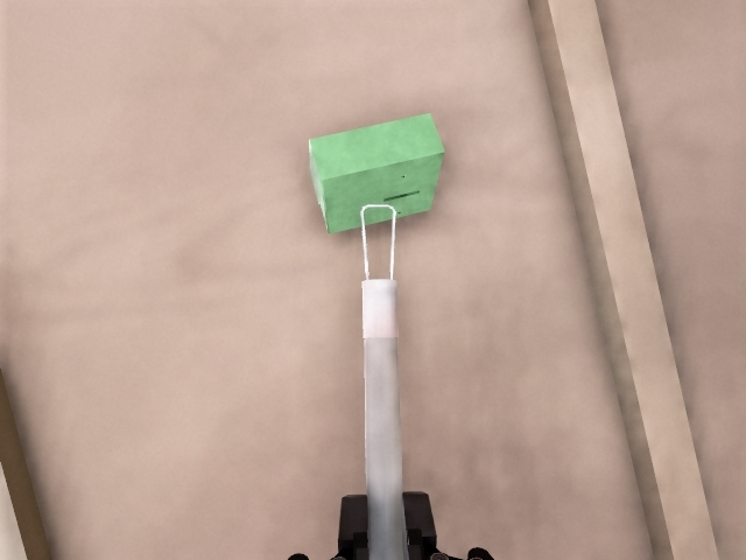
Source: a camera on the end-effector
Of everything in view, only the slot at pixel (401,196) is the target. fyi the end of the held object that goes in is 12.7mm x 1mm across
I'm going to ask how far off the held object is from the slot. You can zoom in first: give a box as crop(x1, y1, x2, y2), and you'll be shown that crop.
crop(280, 160, 460, 340)
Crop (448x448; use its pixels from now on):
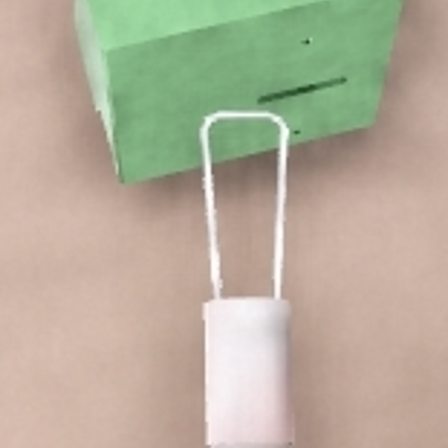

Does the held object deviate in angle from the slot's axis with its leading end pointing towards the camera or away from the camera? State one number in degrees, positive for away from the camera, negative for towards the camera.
-7

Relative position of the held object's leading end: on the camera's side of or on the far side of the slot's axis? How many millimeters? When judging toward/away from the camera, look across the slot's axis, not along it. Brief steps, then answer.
Leading end at [243, 111], slot at [301, 90]
Gap along the axis ≈ 2.0 mm
Pushed straight in, it lands at [239, 99]
Its miss has a component of 11.5 px towards the camera
Scale that way ≈ 3.25 px/mm
Offset = 11.5 / 3.25 = 3.5 mm
Answer: 3.5 mm to the camera's side

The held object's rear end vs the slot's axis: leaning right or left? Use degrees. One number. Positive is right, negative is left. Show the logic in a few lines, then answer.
Leading end at [243, 111]
30 mm back along its center line: [248, 314]
If it were straight, that would be at [301, 297]
The difference has a component of 57.4 px left
At about 7.17 px/mm, that's 57.4 / 7.17 = 8.0 mm
Its rear end leans asin(8.0 / 30) = 15° that way, so its leading end points right
Answer: -15

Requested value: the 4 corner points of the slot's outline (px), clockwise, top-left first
[257, 97], [346, 76], [345, 83], [256, 104]

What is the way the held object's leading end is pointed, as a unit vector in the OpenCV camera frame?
[-0.02, -0.98, 0.20]

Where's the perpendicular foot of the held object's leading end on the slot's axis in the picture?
[305, 102]
